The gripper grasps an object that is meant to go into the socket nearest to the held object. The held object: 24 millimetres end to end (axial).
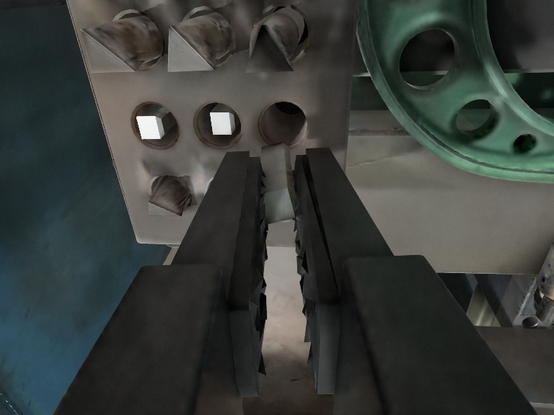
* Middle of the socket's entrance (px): [283, 125]
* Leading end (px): [277, 156]
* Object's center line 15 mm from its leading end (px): [279, 184]
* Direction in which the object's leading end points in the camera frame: [-0.01, -0.48, 0.87]
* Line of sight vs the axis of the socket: 19°
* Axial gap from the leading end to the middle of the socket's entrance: 1.28 cm
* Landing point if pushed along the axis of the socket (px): [282, 136]
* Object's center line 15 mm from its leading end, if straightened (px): [270, 187]

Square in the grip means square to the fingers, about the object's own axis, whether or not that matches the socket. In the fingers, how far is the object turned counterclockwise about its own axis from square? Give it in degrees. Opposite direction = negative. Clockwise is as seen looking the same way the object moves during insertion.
12

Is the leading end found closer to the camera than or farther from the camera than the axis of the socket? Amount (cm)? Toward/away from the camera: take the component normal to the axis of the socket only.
0.28 cm farther

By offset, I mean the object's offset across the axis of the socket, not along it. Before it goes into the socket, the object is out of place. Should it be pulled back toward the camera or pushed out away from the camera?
Pulled back

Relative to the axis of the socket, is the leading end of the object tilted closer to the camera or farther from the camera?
Farther

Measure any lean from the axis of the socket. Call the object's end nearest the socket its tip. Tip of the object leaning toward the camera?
No

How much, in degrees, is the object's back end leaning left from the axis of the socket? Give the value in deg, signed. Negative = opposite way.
-6

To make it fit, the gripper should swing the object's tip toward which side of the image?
Right
